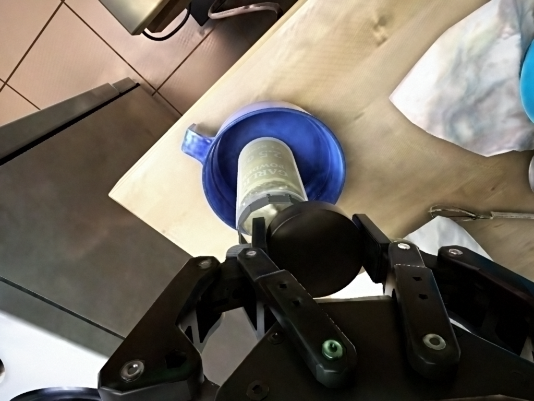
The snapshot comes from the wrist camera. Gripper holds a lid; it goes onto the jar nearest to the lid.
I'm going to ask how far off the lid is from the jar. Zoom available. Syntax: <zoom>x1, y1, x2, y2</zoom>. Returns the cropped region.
<zoom>210, 150, 430, 370</zoom>
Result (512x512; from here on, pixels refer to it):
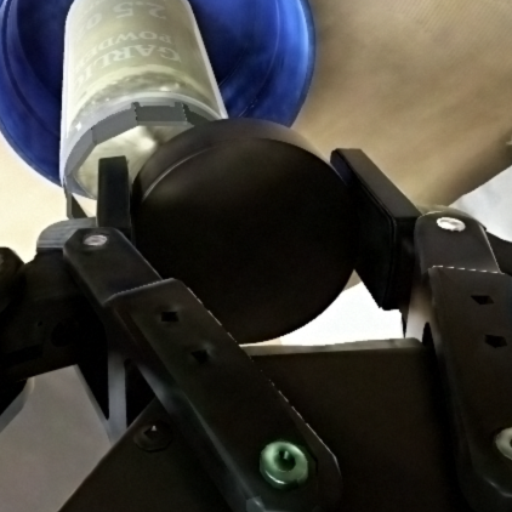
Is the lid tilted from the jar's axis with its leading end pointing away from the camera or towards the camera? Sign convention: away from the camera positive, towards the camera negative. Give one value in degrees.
11
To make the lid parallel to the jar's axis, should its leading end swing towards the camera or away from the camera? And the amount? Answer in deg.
towards, 11°
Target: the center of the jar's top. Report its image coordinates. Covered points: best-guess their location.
(154, 197)
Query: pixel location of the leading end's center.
(234, 219)
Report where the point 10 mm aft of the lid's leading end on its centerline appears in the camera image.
(242, 240)
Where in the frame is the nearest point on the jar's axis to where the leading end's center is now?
(161, 234)
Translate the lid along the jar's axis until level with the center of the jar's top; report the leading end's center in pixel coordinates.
(222, 183)
